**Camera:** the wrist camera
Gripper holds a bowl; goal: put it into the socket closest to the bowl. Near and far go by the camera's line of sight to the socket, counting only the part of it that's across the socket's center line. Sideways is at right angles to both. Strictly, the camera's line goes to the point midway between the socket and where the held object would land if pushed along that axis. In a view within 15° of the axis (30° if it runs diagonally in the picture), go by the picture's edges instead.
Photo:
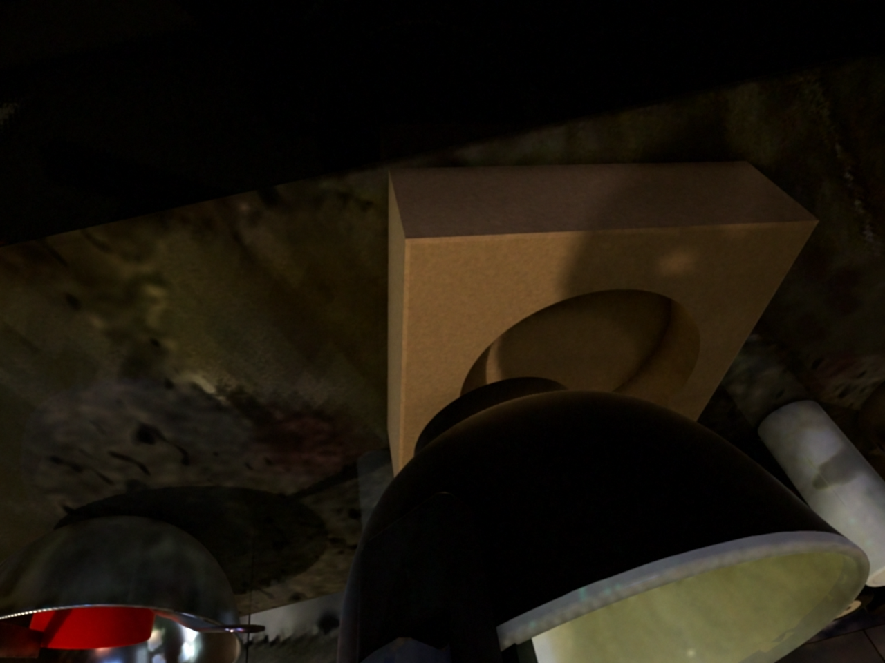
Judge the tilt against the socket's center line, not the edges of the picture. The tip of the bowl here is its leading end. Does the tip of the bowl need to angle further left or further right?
Further right
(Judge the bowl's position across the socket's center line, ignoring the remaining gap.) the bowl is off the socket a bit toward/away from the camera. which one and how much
toward, 31.2 mm
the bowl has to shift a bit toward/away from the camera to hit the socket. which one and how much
away, 31.2 mm
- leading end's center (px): [498, 439]
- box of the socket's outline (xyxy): [459, 289, 699, 458]
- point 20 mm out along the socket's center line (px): [600, 430]
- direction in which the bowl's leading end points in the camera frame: [-0.27, -0.65, 0.72]
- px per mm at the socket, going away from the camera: 1.6
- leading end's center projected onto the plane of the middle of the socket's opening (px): [475, 365]
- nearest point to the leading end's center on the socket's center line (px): [612, 454]
